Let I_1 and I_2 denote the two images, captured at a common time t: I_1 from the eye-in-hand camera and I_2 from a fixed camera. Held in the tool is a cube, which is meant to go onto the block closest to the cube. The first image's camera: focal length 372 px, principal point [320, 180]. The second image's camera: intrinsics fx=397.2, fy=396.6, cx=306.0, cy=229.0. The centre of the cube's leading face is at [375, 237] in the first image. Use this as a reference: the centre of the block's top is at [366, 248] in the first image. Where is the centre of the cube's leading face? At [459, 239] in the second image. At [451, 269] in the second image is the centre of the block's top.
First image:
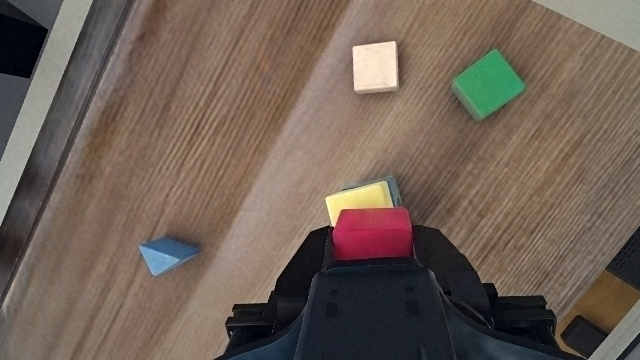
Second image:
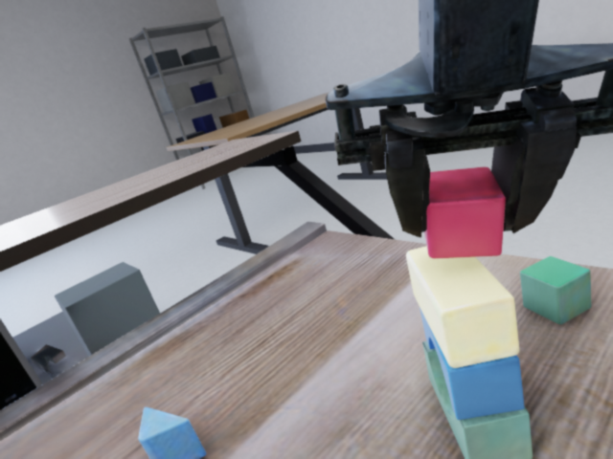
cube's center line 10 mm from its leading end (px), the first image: [375, 246]
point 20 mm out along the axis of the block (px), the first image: [360, 259]
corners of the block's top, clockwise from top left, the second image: [405, 250], [458, 237], [513, 295], [441, 311]
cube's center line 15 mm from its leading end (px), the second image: [459, 211]
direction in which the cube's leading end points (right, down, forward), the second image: [0.19, 0.82, 0.53]
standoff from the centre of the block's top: 10.8 mm
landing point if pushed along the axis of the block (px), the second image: [462, 259]
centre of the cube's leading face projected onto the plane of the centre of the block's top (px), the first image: [378, 233]
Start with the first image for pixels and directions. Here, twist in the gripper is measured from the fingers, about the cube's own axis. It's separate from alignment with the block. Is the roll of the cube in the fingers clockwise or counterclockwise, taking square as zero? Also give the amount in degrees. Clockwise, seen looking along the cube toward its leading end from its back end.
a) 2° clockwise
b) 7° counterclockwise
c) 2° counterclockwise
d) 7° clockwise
a
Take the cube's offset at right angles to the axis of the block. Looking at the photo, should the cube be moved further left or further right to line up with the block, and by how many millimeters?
Further left, 5.6 mm
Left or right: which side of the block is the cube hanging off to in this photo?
right
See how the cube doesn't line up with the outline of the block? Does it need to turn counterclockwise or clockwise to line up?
counterclockwise
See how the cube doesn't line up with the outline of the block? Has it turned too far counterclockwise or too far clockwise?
clockwise
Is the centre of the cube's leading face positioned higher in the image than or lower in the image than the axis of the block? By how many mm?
8.2 mm higher
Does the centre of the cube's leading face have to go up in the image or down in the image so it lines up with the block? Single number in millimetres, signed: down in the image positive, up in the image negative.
8.2
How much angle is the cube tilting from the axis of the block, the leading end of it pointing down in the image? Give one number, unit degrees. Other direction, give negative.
-10
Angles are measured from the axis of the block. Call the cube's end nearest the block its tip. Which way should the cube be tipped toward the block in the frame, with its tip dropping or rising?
dropping
